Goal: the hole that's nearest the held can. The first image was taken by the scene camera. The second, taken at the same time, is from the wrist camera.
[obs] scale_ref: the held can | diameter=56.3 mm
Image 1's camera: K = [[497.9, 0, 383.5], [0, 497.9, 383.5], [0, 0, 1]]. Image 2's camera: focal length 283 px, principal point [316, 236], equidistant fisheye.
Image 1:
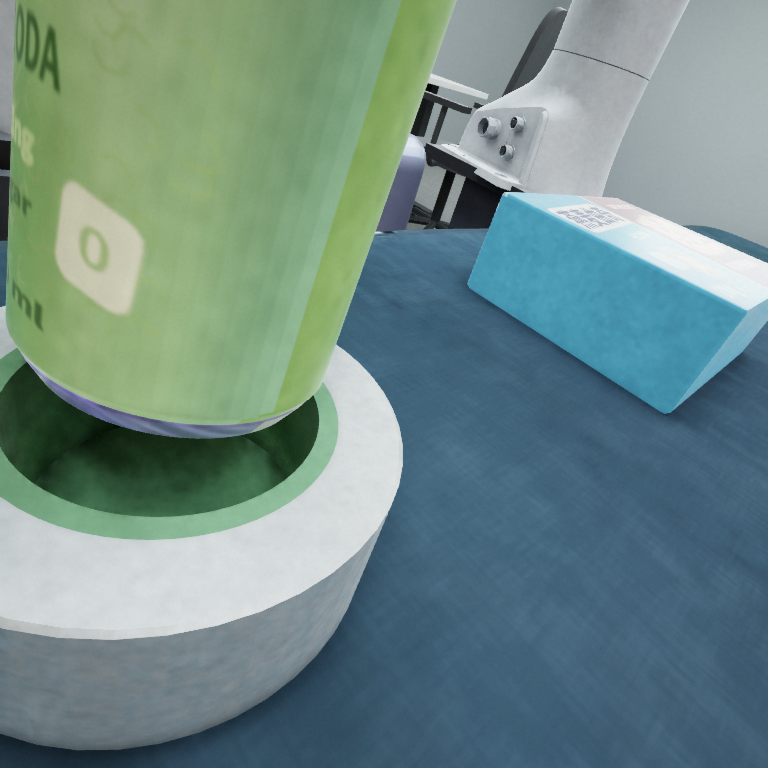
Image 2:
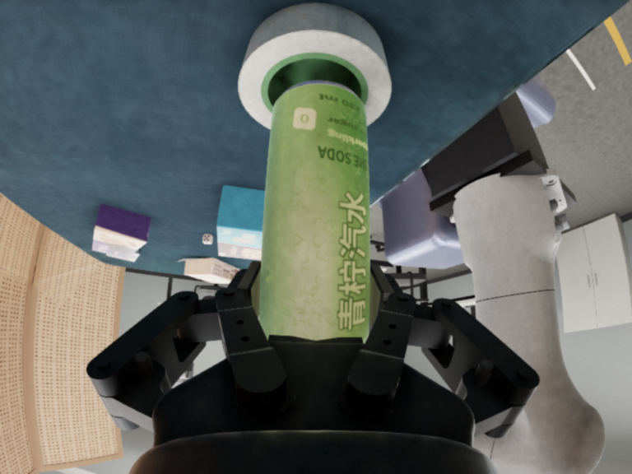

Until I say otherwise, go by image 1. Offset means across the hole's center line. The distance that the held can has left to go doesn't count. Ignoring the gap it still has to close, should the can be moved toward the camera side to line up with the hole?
Yes

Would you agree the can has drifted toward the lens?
No

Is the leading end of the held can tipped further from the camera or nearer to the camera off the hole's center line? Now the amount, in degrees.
Nearer, 6 deg

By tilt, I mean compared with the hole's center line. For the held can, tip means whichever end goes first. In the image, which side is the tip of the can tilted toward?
Left

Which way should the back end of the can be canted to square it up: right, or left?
It should be canted left.

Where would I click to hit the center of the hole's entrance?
[176, 400]

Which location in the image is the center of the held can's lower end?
[179, 364]

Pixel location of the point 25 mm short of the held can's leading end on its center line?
[203, 246]

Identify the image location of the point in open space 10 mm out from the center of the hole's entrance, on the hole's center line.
[178, 359]

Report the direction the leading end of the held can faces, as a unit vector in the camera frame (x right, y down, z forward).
[-0.35, 0.84, 0.42]

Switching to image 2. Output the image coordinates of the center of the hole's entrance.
[314, 95]

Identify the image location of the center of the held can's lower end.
[319, 104]

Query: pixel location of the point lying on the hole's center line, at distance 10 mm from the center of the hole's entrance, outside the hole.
[314, 106]

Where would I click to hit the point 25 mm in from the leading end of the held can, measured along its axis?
[318, 139]

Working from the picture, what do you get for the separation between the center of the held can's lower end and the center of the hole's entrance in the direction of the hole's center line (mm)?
5.2 mm

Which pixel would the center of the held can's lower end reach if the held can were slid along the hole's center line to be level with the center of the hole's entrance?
[319, 99]

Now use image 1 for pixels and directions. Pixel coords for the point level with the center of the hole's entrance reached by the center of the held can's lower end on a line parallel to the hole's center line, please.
[178, 385]

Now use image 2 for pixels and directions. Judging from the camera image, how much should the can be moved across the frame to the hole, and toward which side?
3.2 mm toward the left

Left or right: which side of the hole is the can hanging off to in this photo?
right
